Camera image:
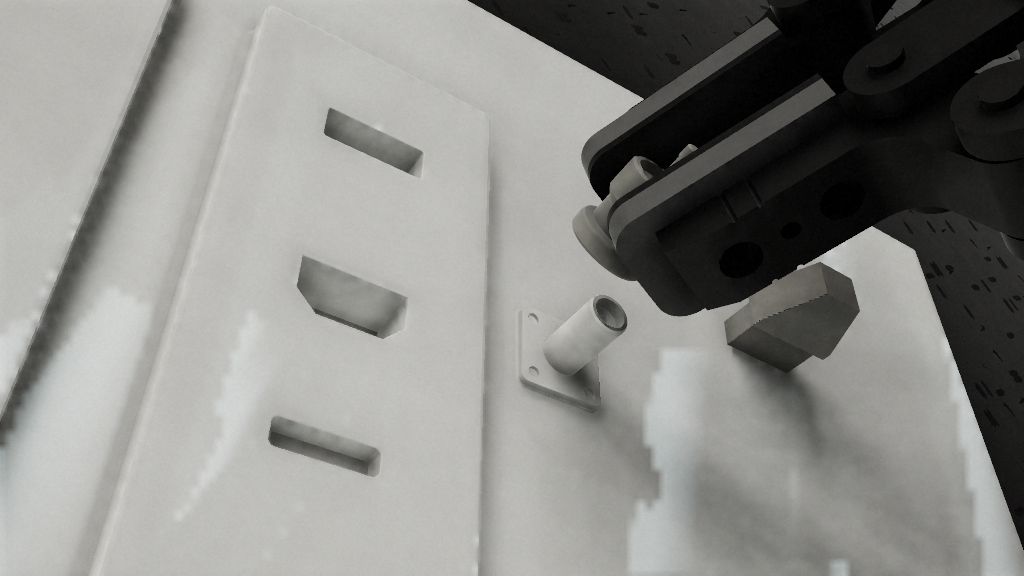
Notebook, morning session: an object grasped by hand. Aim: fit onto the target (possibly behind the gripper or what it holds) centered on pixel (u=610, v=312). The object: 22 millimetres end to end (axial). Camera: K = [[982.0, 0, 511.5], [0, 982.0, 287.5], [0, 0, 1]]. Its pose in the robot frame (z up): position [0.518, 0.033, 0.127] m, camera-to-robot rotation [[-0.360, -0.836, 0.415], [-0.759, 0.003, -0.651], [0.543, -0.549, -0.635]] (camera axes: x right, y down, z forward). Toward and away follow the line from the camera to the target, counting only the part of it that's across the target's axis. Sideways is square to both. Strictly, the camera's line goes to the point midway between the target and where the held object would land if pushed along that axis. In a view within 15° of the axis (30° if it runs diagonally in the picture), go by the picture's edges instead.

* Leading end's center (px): (605, 250)
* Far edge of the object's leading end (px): (616, 241)
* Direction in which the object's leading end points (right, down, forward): [-0.62, 0.68, 0.40]
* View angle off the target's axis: 54°

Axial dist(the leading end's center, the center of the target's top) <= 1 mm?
No
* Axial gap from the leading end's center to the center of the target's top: 13.2 mm
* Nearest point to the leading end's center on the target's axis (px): (657, 271)
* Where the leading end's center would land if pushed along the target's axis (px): (559, 293)

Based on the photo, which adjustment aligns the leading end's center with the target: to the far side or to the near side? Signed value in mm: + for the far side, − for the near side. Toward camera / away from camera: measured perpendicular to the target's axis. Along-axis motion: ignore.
7.2

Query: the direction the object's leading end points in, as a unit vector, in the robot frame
[-0.18, 0.21, -0.96]

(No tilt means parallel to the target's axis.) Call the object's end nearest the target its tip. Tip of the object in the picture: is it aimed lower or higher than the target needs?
lower

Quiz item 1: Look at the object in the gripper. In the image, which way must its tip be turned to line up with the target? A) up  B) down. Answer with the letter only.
A

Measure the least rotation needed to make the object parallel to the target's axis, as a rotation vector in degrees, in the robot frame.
[-12, -10, 0]

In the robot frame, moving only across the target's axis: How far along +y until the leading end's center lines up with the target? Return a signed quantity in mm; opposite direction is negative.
-10.4

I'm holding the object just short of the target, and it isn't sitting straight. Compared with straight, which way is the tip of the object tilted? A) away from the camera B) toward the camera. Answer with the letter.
B
